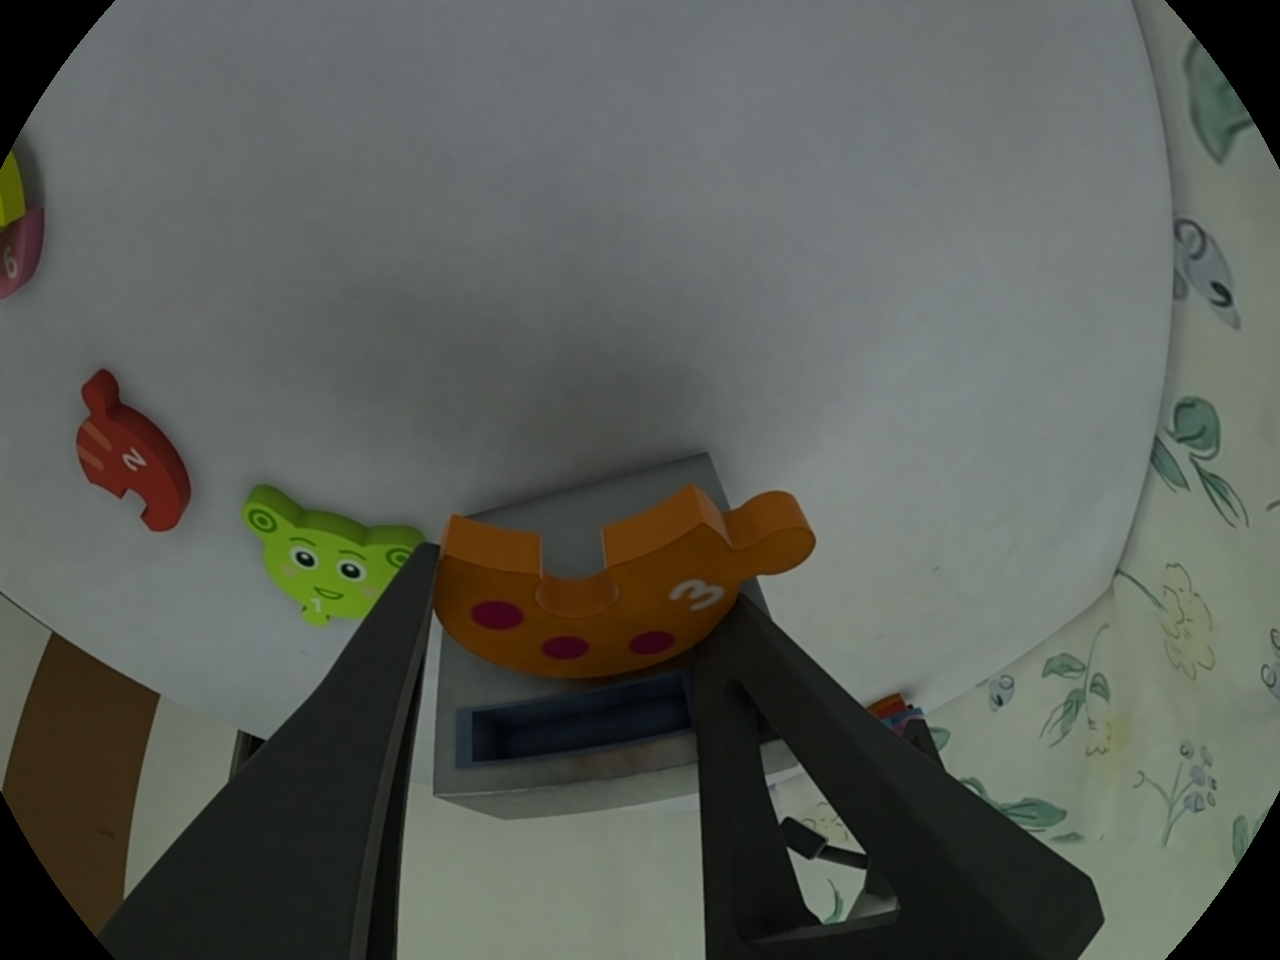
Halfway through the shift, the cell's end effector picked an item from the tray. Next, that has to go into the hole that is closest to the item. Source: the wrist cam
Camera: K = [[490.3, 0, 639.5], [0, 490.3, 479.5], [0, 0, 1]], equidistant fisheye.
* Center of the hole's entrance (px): (573,722)
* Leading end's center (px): (625,654)
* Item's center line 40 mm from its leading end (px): (551,530)
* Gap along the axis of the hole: 2.2 mm
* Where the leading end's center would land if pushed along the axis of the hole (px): (627,659)
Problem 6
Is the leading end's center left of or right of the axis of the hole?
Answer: Right
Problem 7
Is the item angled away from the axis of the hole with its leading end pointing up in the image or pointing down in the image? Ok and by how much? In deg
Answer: Down, 1°
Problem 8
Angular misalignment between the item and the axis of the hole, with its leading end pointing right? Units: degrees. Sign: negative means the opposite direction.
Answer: 2
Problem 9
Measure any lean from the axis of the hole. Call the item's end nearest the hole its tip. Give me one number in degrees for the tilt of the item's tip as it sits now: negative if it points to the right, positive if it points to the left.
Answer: -2°
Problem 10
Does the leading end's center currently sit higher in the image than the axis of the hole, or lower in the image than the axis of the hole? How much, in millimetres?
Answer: Higher, 13.5 mm
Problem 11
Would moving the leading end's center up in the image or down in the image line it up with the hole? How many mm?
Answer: Down, 13.5 mm
